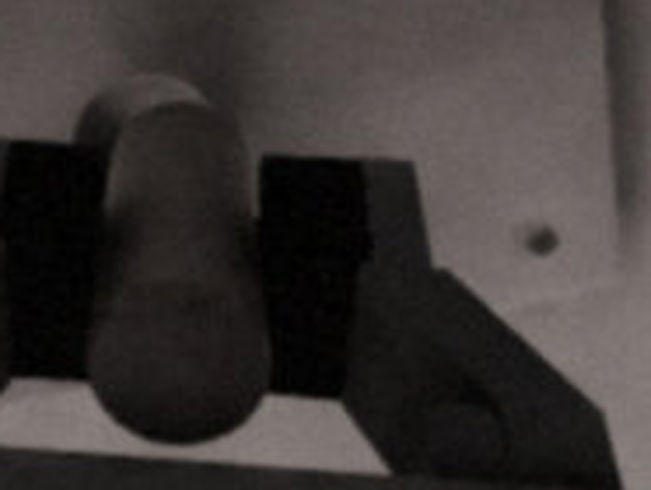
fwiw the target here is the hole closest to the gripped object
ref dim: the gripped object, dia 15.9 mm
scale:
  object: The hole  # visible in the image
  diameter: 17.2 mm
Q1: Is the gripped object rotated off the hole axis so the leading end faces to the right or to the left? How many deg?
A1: 7° right

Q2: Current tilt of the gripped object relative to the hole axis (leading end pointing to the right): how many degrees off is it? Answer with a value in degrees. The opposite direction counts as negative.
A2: 7

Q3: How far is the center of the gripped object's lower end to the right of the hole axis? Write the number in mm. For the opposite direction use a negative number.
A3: 2.9

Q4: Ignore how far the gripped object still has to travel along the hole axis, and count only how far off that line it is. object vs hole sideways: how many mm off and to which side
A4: 2.9 mm, right

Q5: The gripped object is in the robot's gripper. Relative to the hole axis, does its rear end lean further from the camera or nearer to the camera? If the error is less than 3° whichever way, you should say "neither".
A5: nearer

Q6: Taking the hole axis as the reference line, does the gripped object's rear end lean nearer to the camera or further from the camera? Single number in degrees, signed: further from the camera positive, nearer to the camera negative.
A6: -7

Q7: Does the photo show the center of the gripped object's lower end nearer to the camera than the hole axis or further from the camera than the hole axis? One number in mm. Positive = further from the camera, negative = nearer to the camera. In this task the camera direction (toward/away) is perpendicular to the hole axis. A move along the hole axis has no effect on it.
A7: 1.5

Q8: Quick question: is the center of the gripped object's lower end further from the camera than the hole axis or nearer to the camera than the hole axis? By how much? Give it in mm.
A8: 1.5 mm further

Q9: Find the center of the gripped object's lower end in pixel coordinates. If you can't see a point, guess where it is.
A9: (180, 165)

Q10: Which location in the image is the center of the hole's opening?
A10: (146, 142)

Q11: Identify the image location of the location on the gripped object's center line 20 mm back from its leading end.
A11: (179, 232)

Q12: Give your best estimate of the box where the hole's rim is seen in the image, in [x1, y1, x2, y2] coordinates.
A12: [74, 75, 218, 207]

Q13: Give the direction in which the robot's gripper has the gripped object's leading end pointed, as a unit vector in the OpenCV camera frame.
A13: [0.12, -0.25, 0.96]

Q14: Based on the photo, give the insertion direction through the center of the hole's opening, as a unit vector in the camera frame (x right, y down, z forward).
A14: [-0.04, -0.32, 0.95]

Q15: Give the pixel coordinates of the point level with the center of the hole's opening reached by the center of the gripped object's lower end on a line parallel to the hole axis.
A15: (173, 145)
